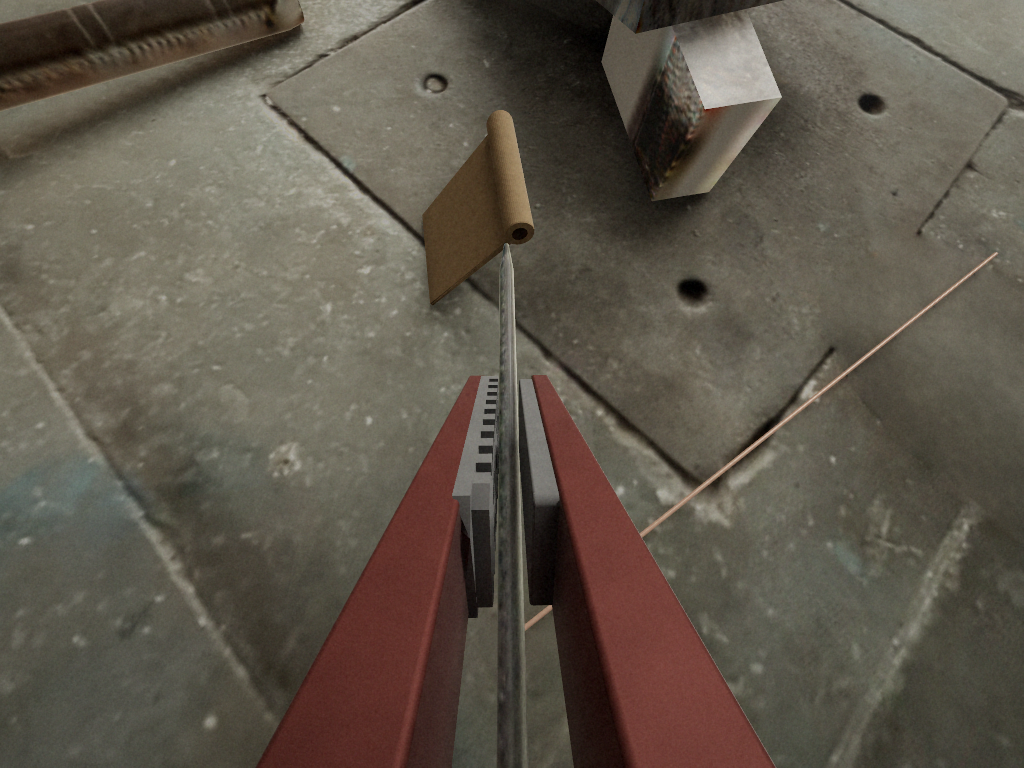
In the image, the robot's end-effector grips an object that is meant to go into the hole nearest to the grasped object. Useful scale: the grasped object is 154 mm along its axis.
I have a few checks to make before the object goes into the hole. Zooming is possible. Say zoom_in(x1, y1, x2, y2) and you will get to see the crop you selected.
zoom_in(460, 200, 570, 310)
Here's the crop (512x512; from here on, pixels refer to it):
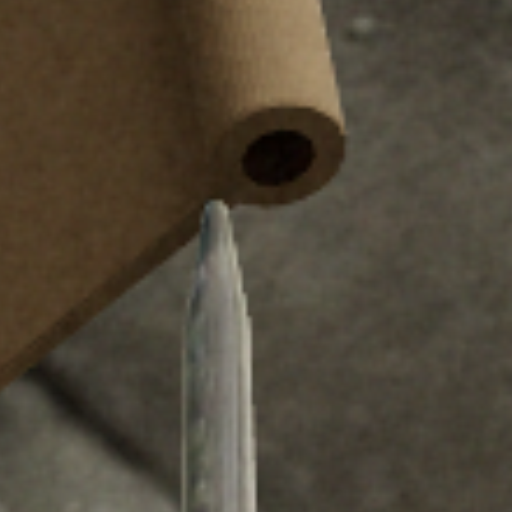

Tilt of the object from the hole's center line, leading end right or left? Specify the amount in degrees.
Right, 5.2°

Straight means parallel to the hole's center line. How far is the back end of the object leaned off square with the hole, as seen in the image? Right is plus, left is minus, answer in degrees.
-5.2°

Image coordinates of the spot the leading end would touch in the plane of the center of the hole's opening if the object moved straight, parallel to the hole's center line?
(208, 167)

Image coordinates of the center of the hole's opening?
(278, 158)

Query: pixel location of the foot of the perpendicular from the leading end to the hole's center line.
(286, 201)

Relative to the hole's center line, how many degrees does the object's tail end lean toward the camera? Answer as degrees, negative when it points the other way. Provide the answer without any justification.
15.2

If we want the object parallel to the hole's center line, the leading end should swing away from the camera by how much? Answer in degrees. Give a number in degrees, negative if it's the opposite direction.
-15.2

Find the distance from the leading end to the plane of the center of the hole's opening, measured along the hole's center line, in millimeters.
4 mm

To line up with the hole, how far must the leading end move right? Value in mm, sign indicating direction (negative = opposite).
6

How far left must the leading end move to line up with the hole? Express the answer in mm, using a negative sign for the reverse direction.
-6

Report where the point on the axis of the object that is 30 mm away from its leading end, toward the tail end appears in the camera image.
(219, 476)

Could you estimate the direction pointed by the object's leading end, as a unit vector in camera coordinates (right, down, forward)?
[-0.02, -0.88, 0.48]

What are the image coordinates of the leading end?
(215, 211)
